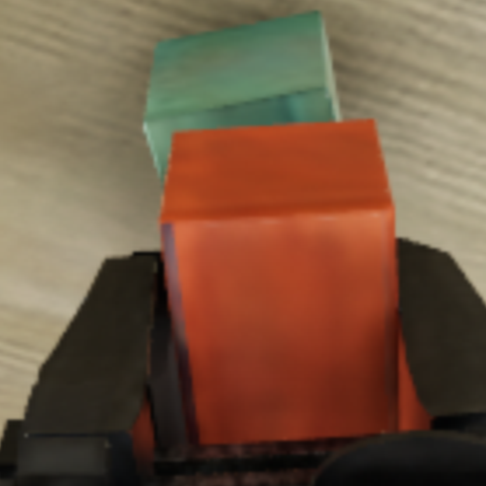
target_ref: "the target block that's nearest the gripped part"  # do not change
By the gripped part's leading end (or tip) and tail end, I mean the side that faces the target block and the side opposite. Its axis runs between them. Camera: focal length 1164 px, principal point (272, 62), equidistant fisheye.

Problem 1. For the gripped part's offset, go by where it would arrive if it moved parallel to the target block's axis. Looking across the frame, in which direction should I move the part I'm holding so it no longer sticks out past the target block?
To the left.
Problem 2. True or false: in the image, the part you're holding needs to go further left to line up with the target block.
True
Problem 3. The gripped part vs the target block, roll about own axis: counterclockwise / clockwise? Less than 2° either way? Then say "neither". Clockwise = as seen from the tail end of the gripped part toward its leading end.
clockwise
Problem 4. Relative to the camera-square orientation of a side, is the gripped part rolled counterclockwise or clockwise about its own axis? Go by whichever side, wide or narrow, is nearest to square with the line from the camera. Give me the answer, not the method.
counterclockwise
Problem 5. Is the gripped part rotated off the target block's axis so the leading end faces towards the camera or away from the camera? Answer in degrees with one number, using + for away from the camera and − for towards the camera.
9
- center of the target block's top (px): (275, 253)
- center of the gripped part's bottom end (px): (287, 294)
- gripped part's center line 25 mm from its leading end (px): (289, 381)
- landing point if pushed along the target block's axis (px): (285, 251)
